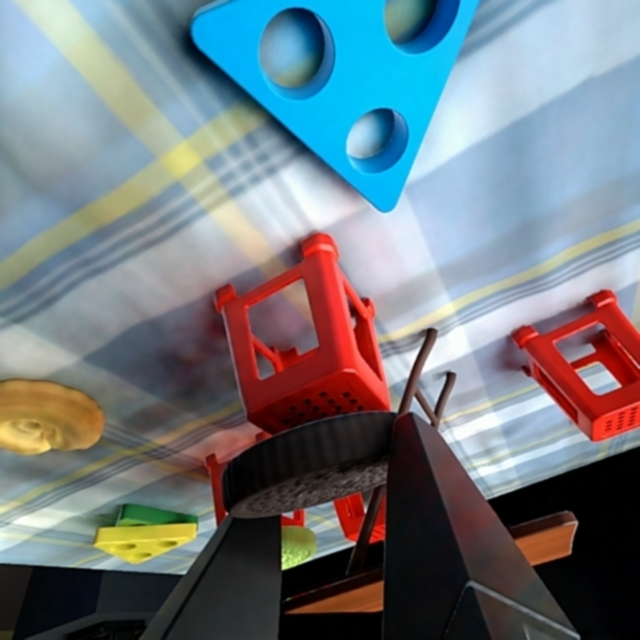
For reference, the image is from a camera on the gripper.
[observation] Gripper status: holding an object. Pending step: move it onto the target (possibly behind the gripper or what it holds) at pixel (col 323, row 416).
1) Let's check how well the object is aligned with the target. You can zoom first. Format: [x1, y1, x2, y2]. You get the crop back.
[130, 310, 410, 590]
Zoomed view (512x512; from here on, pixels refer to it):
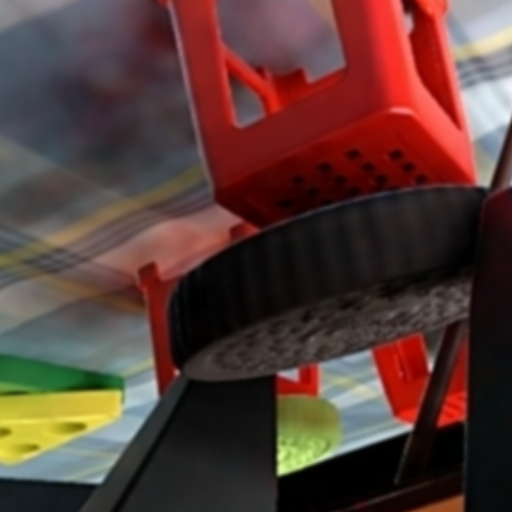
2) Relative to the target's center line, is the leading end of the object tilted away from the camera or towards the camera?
towards
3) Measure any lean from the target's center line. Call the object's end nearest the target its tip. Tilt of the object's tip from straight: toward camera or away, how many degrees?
Toward, 10°
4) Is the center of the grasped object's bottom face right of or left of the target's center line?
left
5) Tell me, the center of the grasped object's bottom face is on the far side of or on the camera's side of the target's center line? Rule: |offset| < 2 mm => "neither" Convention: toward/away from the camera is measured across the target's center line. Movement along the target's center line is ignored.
far side
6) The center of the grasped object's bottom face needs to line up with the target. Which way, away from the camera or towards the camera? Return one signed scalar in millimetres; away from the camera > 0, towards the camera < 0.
-2.7
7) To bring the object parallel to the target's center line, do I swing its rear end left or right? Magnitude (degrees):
left, 3°
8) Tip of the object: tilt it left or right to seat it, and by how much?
Right by 3°
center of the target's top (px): (353,195)
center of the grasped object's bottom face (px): (348,257)
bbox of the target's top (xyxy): [196, 99, 488, 266]
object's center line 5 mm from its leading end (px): (358,297)
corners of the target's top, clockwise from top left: (196,197), (407,99), (488,193), (313,266)
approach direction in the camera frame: [-0.18, -0.71, 0.68]
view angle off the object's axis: 76°
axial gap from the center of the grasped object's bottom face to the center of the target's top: 6.8 mm
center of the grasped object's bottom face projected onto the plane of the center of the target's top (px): (338,208)
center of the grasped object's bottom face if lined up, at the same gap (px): (364,244)
